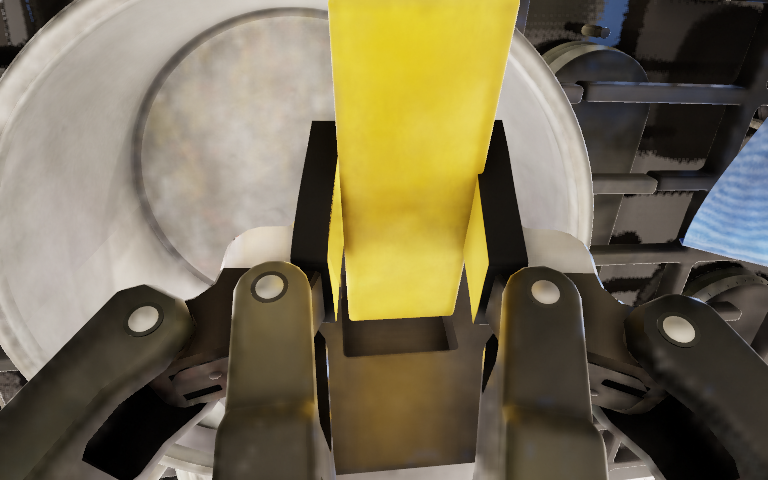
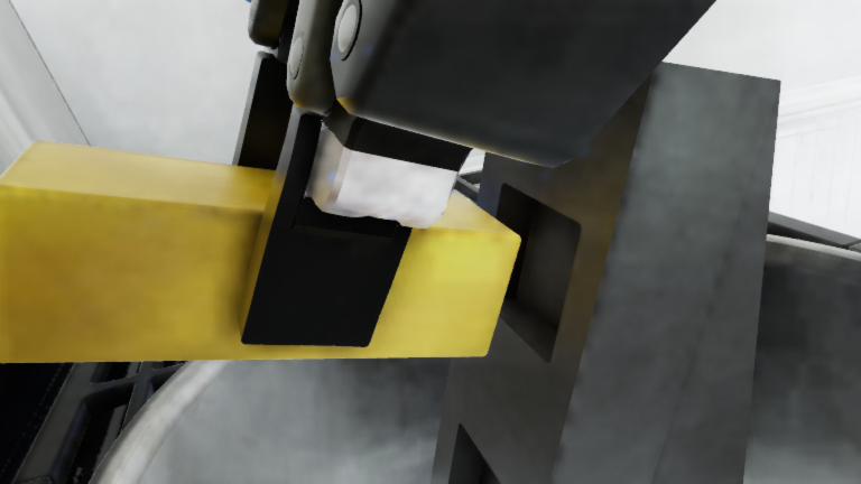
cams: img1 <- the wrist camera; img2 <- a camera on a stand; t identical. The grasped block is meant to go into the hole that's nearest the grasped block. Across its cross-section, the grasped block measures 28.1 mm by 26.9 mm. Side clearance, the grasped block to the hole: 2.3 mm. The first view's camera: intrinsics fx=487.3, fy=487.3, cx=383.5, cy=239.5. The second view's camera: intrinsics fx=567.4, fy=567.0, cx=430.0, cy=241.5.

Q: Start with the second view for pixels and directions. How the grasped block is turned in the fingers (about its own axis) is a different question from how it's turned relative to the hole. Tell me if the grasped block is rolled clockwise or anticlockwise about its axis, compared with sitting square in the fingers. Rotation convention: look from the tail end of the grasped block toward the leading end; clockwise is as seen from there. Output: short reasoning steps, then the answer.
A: Across its leading end, its midline runs from [459, 325] to [490, 212]
Square in the fingers, that would run from [456, 321] to [493, 215]
So it's rolled about 6° anticlockwise
Answer: anticlockwise
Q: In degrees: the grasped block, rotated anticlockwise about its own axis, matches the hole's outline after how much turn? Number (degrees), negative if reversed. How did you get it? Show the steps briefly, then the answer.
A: Across its leading end, its midline runs from [459, 325] to [490, 212]
Matched to the hole, that would run from [459, 325] to [489, 212]
So it's rolled about 2° clockwise
Answer: 2
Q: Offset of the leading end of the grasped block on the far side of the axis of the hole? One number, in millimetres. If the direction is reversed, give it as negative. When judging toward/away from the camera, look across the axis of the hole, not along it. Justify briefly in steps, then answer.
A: The second view: leading end at [474, 270], hole at [524, 267]
The first view: leading end at [397, 279], hole at [395, 309]
Let g be the gap along the axis, d the offset away from the second view's camera, and s the offset downward in the second view
s ≈ 0.5 mm
In the second view it looks 10.8 mm out along the axis: 0.85 g + 0.53 d = 10.8
In the first view it looks -0.1 mm across the axis (right is positive): 0.83 d - 0.56 s = -0.1
Solving: g = 12.6 mm, d = 0.2 mm
Answer: 0.2
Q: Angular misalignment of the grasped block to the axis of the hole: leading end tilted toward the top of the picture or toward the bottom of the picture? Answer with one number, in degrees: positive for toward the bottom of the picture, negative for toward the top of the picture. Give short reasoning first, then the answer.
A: Leading end at [474, 270]
50 mm back along its center line: [233, 255]
If it were straight, that would be at [231, 277]
The difference has a component of 20.9 px toward the top of the picture
At about 5.52 px/mm, that's 20.9 / 5.52 = 3.8 mm
Its tail end leans asin(3.8 / 50) = 4° that way, so its leading end points toward the bottom of the picture
Answer: 4
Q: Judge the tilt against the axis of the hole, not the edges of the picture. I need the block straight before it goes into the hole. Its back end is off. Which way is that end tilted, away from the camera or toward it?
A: Toward the camera.
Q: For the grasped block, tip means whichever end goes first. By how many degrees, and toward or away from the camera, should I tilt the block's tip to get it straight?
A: 3 degrees, toward the camera.
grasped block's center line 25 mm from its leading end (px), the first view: [401, 218]
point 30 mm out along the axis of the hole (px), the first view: [401, 235]
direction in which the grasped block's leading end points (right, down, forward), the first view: [-0.02, 0.67, 0.74]
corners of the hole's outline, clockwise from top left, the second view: [502, 181], [582, 224], [549, 366], [481, 298]
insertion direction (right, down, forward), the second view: [0.92, 0.00, 0.39]
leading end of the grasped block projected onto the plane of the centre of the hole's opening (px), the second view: [523, 269]
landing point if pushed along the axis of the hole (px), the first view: [395, 308]
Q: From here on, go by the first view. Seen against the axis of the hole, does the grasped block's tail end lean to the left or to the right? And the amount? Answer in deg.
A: 0 deg
